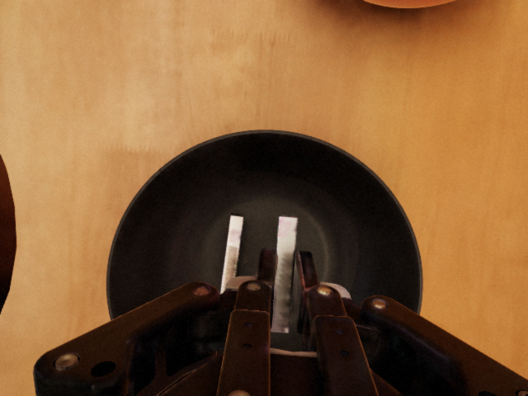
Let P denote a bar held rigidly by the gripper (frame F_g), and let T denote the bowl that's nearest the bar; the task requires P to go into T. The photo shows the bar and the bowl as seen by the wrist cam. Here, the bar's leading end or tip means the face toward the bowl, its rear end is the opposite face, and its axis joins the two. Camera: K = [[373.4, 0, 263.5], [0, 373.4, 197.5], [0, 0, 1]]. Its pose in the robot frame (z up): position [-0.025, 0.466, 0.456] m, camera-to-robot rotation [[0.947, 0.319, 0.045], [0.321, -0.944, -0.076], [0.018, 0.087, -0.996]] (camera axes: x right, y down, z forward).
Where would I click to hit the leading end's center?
[283, 269]
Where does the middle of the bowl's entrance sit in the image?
[266, 289]
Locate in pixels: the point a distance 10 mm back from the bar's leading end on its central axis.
[284, 273]
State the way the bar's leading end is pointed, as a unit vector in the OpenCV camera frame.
[0.01, -0.02, 1.00]
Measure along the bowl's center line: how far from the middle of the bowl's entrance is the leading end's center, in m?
0.006 m
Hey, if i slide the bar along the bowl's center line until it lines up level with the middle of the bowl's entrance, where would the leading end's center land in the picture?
[282, 266]
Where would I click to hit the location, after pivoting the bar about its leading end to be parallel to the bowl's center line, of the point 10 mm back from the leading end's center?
[284, 275]
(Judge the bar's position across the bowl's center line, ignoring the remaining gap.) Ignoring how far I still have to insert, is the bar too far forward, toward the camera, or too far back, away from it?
It's too far forward.
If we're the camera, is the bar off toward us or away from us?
toward us
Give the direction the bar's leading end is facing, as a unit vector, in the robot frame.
[0.05, -0.06, -1.00]
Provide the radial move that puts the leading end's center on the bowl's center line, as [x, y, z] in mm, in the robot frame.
[-4.3, -14.8, 0.0]
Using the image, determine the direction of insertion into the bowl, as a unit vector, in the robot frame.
[0.00, 0.00, -1.00]
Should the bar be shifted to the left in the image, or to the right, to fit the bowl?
It should be shifted to the left.
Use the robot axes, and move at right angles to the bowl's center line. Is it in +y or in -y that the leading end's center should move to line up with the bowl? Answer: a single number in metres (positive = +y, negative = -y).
-0.015
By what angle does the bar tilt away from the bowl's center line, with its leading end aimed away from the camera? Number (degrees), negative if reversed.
+4.2
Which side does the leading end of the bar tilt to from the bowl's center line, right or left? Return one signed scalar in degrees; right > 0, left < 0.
+1.1
